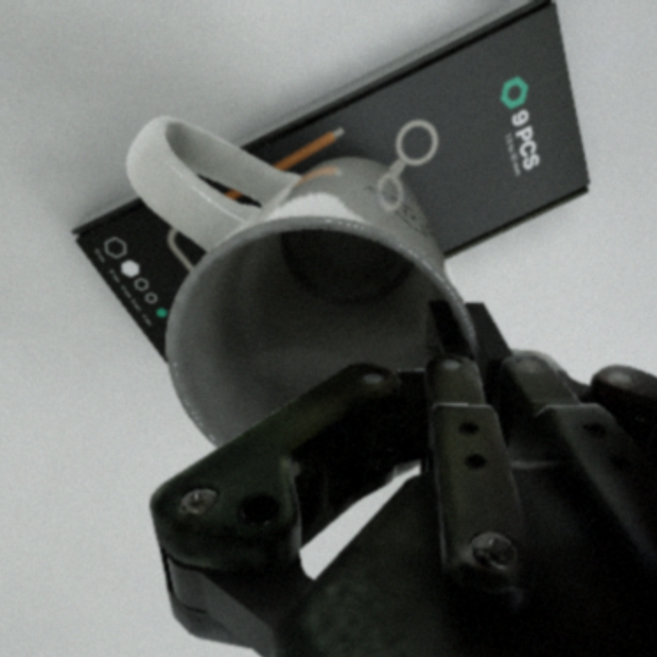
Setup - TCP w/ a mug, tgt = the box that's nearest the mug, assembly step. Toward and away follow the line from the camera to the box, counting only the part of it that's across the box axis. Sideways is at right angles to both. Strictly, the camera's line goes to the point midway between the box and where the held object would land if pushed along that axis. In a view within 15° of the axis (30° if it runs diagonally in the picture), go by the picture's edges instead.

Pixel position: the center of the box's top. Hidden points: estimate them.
(346, 211)
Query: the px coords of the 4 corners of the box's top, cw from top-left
(72, 240), (557, 0), (591, 184), (177, 379)
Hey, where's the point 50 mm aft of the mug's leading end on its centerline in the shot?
(342, 271)
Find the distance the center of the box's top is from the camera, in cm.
28.2 cm
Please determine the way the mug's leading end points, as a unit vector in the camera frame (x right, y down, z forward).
[0.08, -0.46, 0.89]
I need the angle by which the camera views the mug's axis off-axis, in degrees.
17°
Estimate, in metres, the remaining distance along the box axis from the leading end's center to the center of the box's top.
Can't tell exactly from this far: roughly 0.0020 to 0.0310 m. A closer look would help.
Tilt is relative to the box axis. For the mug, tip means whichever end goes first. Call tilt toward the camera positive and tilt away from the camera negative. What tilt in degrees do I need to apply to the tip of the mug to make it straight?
+9°
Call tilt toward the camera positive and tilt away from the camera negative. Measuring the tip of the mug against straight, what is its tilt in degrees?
-9°
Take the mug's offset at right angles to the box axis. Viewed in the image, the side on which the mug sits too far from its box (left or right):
Left
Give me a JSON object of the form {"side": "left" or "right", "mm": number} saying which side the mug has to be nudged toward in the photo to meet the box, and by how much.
{"side": "right", "mm": 3.8}
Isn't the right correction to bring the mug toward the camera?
Yes
